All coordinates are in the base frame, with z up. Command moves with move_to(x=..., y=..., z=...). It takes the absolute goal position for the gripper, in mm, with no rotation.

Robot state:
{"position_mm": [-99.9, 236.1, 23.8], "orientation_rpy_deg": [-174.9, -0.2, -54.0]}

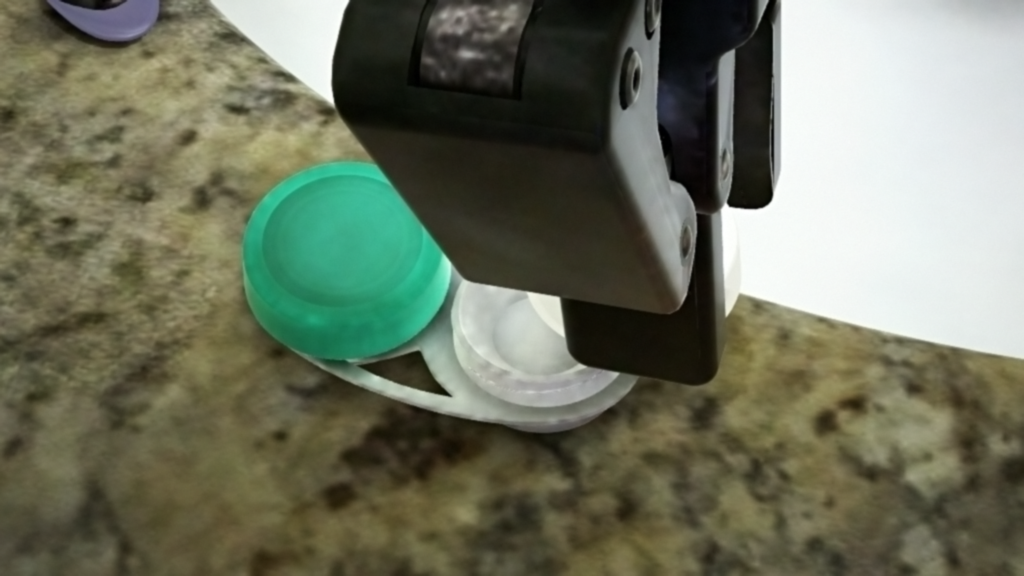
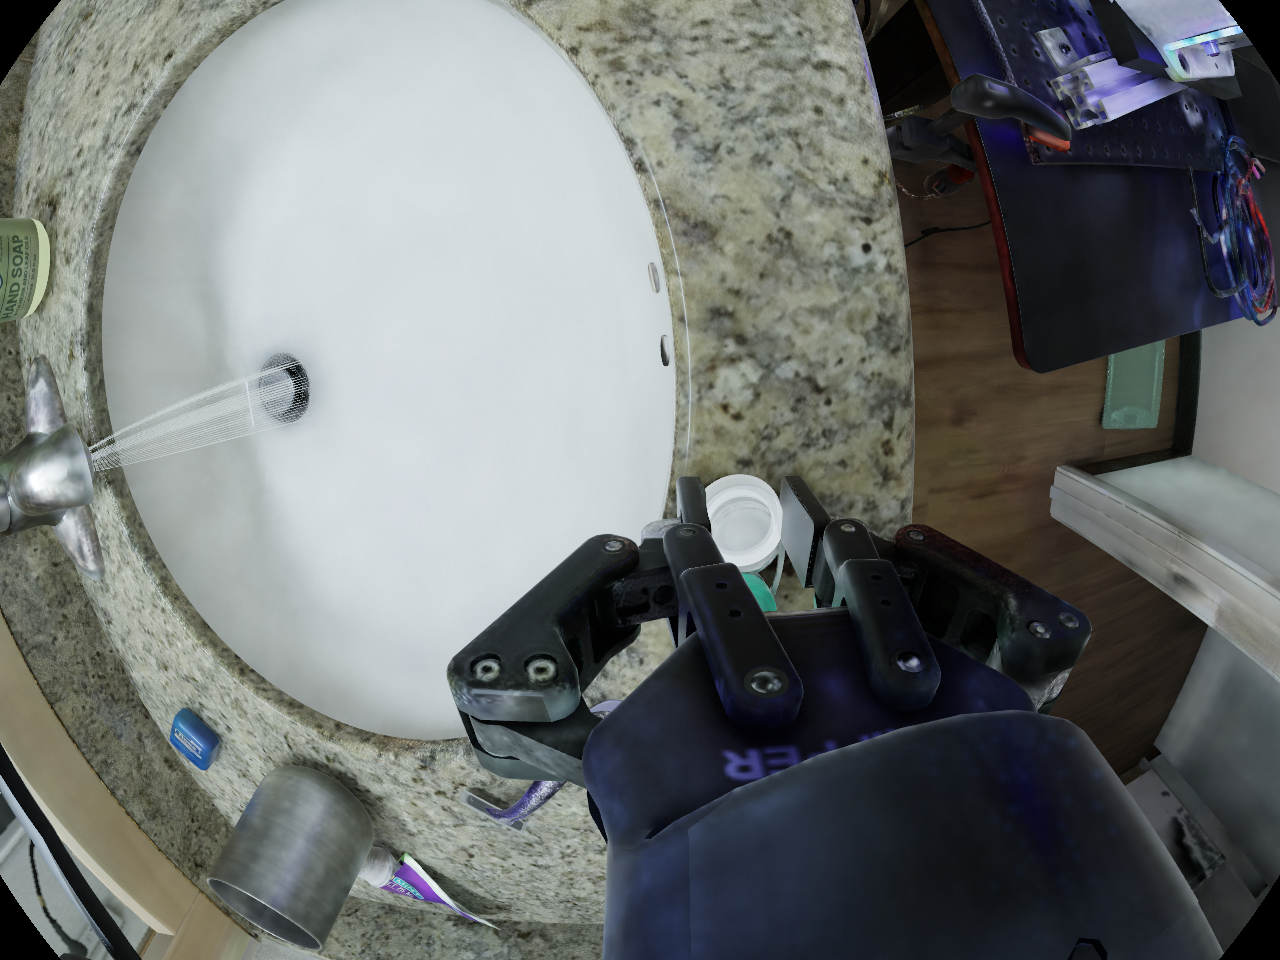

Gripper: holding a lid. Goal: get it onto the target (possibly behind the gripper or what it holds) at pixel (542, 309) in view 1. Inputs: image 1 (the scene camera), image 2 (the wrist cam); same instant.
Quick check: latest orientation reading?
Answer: [-174.9, -0.2, -54.0]

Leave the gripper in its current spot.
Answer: move_to(x=-99.9, y=236.1, z=23.8)
